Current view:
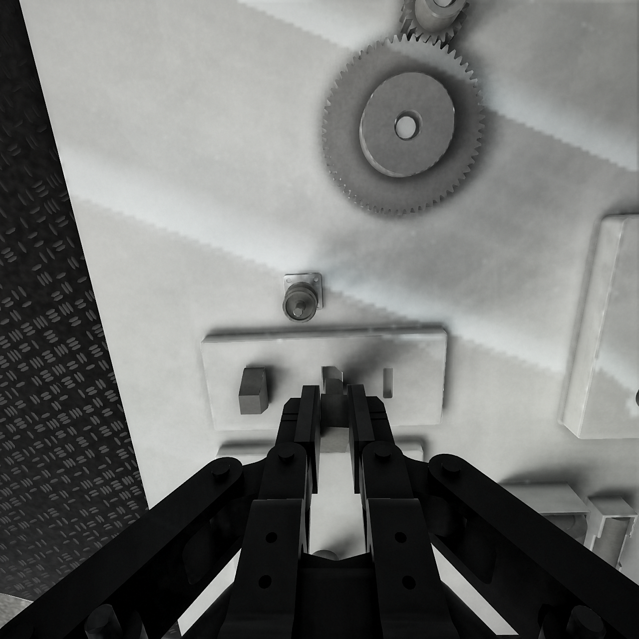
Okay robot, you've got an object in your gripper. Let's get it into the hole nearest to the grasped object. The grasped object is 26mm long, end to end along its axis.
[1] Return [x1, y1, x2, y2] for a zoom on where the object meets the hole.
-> [260, 340, 380, 460]
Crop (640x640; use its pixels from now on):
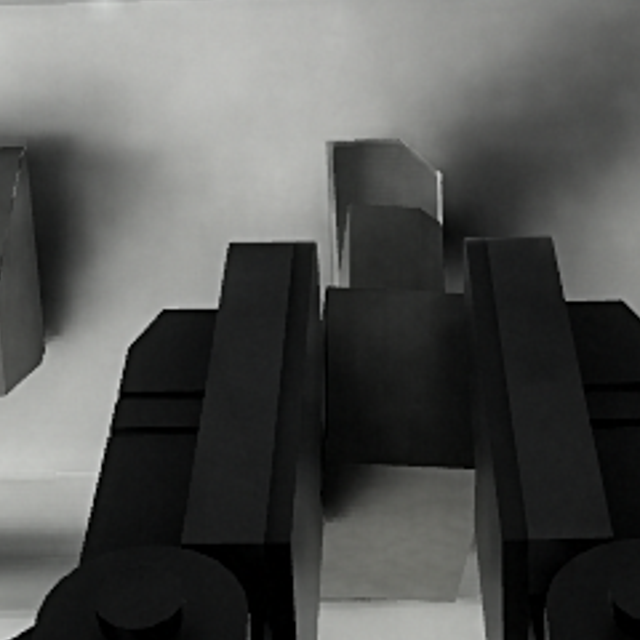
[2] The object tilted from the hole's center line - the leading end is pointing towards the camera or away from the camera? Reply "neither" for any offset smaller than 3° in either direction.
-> towards
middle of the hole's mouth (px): x=386, y=232
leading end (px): x=387, y=263
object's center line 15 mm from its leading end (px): x=390, y=414
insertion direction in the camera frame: [0.02, -0.31, 0.95]
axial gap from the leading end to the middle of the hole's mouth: 6 mm
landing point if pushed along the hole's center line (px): x=386, y=229
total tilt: 24.6°
